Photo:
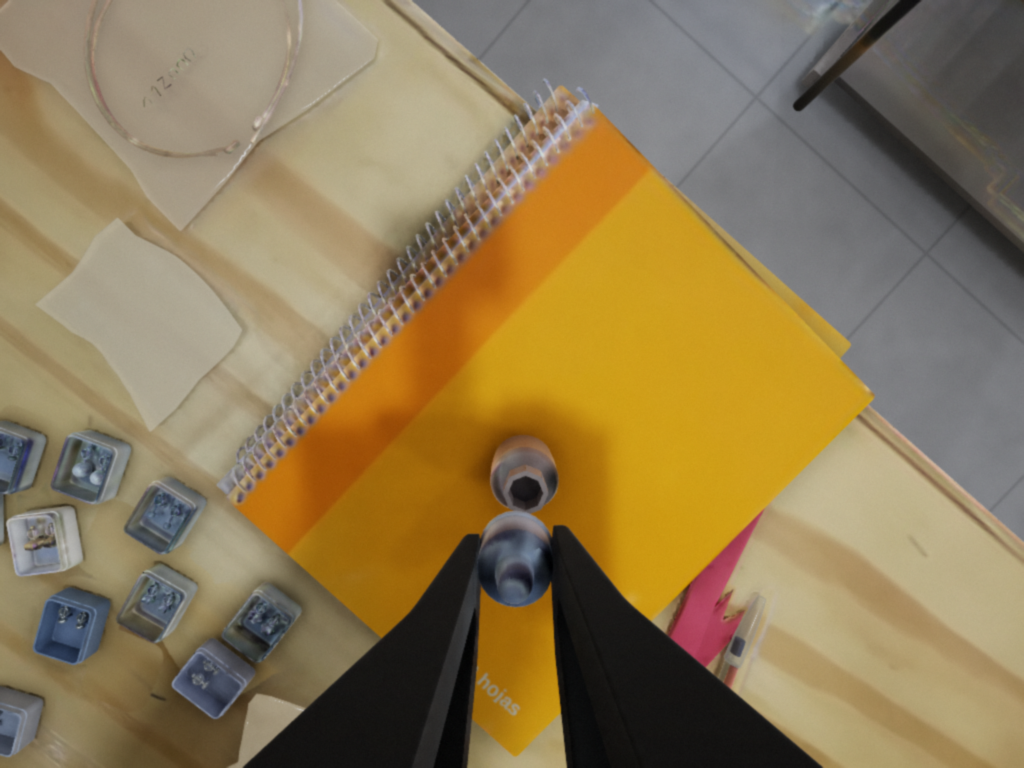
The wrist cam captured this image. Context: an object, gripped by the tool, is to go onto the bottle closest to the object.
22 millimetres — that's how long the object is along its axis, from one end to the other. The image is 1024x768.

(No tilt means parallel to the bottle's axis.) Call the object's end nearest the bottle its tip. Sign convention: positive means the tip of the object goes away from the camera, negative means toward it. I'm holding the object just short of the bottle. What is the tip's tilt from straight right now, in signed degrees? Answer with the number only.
2.7
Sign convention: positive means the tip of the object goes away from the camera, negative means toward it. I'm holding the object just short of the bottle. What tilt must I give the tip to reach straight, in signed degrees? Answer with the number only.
-2.7
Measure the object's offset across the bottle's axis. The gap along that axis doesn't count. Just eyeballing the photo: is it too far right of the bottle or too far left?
It's too far left.
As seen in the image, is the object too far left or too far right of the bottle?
Too far left
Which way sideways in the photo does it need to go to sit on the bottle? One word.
right
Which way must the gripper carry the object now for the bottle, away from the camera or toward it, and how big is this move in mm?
Toward the camera, 4 mm.
